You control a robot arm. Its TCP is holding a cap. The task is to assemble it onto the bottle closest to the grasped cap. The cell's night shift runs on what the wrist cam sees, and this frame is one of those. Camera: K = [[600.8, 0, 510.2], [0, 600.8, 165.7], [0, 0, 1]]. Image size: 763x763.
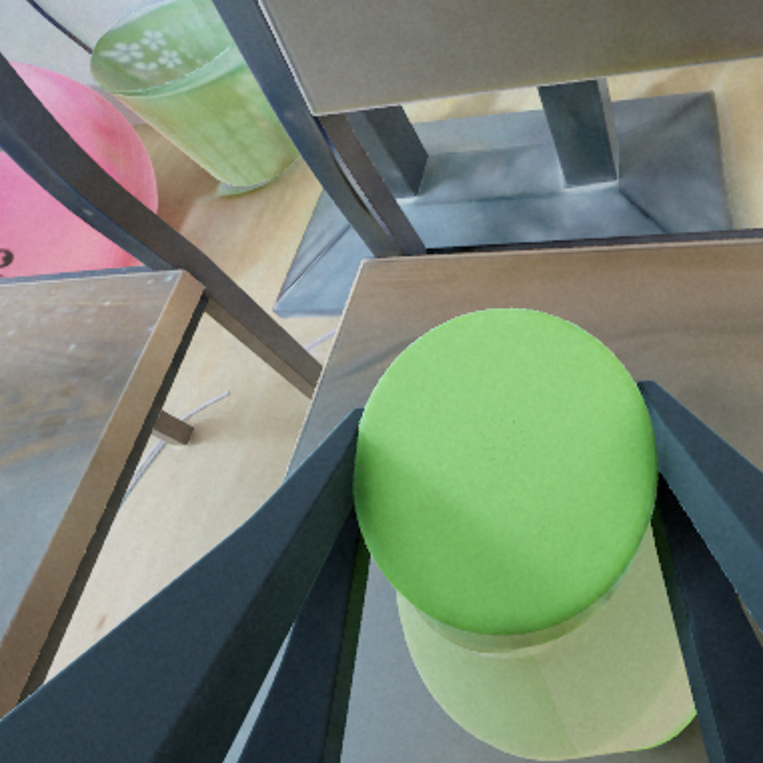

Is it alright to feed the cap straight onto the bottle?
Not yet. Swing the cap's back end 12° to the left, pivoting on its leading end. Move the cap 5 mm to the left and 3 mm toward the bottom of the picture. Then guide it straight on.
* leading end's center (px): (510, 481)
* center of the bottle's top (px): (495, 513)
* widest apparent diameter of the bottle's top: 252 px
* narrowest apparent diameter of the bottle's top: 209 px
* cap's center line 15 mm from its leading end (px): (505, 455)
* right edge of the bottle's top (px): (605, 505)
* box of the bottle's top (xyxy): [393, 402, 605, 654]
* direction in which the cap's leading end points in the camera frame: [0.05, 0.68, 0.73]
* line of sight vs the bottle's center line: 21°
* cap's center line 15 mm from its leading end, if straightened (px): (486, 456)
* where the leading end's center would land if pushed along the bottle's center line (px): (518, 491)
